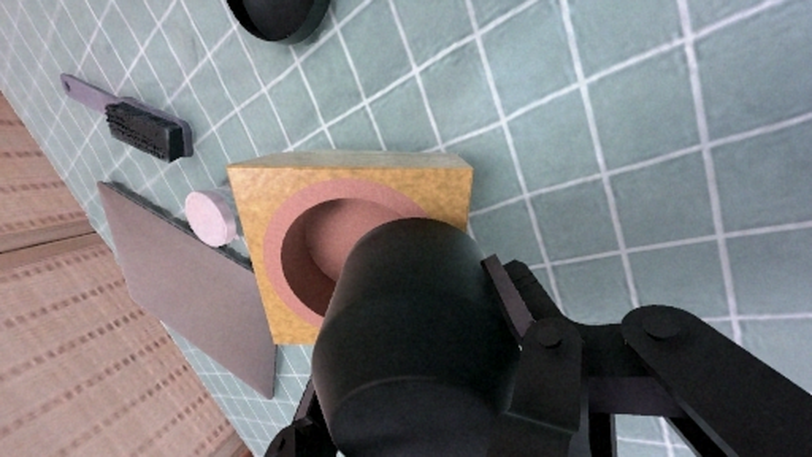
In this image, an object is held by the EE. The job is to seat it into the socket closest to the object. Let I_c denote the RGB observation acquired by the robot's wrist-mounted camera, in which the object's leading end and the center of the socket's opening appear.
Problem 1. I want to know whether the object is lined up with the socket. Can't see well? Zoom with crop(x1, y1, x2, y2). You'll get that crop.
crop(200, 47, 610, 457)
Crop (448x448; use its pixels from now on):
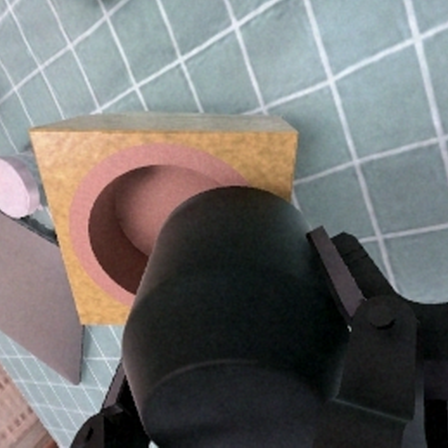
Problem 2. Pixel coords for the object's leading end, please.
[235, 262]
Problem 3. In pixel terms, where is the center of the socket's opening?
[170, 243]
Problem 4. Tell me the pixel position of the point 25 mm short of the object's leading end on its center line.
[235, 301]
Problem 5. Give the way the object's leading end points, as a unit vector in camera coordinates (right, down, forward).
[0.04, -0.39, 0.92]
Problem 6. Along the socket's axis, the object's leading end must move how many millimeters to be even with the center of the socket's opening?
5.3 mm
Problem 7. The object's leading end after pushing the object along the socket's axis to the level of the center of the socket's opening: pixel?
[235, 255]
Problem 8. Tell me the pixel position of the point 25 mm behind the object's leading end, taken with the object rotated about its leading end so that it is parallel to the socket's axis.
[236, 302]
